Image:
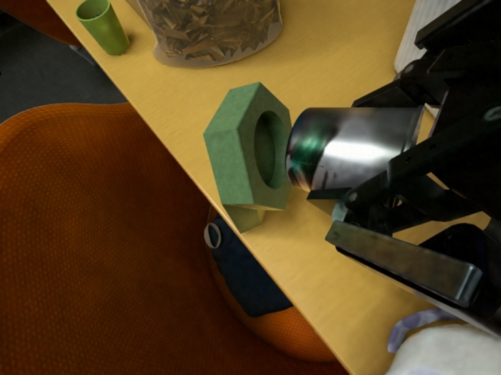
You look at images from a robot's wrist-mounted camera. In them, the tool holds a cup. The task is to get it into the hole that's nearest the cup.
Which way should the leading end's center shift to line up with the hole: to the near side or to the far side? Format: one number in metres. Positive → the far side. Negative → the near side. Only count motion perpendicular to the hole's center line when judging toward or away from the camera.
0.0002
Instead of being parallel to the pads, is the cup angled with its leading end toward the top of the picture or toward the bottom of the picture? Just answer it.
Down
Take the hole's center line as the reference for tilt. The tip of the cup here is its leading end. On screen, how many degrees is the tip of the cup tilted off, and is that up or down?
16°, up
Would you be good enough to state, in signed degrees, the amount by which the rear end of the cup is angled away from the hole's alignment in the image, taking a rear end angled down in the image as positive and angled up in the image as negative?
+16°
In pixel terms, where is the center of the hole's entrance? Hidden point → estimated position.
x=273, y=150
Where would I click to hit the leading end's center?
x=301, y=147
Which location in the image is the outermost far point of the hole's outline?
x=289, y=148
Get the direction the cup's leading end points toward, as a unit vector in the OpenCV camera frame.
[-0.83, -0.25, 0.50]
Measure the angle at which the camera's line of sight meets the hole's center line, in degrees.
64°
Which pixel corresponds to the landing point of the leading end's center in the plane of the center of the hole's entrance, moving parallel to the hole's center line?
x=273, y=150
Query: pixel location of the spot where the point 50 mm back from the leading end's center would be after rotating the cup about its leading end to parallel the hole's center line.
x=383, y=138
